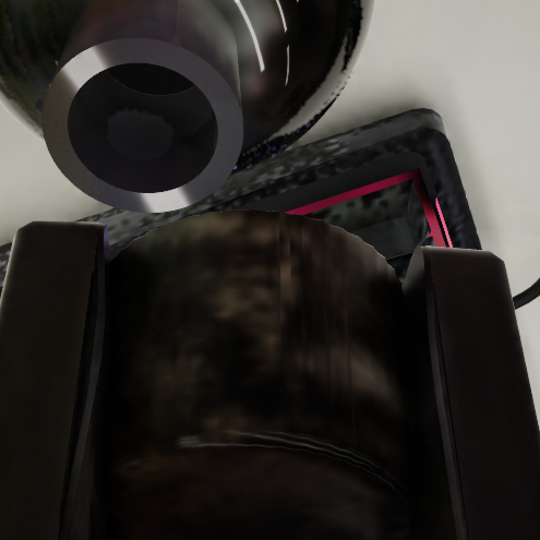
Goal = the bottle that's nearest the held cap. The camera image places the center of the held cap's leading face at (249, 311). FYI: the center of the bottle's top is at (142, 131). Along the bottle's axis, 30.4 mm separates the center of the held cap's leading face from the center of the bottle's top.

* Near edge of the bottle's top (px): (146, 37)
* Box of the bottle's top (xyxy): [42, 38, 243, 213]
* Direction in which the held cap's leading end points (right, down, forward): [0.02, -0.81, 0.59]
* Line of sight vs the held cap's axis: 53°
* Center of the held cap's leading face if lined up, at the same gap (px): (113, 312)
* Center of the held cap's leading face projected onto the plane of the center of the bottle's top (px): (250, 130)
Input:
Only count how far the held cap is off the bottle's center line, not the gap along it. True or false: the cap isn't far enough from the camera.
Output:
True
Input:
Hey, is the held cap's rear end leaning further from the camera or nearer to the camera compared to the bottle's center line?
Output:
Further
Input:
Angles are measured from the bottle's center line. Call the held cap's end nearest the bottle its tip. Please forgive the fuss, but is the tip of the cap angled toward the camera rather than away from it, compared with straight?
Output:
Yes
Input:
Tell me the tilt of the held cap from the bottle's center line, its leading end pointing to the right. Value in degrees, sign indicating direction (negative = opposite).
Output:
-1
